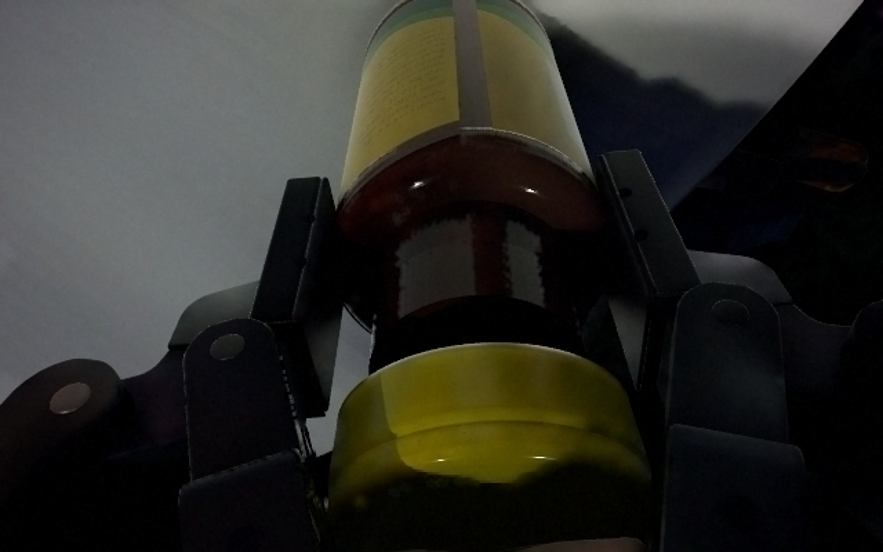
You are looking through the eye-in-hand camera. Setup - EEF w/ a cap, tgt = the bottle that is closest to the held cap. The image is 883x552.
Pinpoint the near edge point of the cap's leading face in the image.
[477, 343]
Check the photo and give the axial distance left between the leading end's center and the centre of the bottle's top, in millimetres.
10.0
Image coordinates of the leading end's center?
[483, 428]
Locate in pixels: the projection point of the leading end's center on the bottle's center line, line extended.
[481, 431]
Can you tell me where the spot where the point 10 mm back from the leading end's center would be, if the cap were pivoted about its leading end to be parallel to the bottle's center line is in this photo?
[487, 494]
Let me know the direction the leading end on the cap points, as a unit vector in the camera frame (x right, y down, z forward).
[-0.03, -0.75, 0.67]
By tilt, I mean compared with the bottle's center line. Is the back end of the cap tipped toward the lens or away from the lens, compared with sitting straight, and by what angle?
Away from the lens, 7°
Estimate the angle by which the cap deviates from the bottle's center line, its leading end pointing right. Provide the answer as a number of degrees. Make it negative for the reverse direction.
0
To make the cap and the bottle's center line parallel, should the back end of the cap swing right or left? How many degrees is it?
0 degrees
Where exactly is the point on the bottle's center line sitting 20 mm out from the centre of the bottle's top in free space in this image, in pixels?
[485, 497]
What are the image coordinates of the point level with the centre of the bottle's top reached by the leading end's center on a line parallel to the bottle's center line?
[479, 371]
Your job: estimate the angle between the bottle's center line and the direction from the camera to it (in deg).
50
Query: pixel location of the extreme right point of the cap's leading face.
[629, 418]
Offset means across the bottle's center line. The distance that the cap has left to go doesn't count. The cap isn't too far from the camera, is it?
No, it isn't.
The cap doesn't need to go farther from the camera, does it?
Yes, it does.
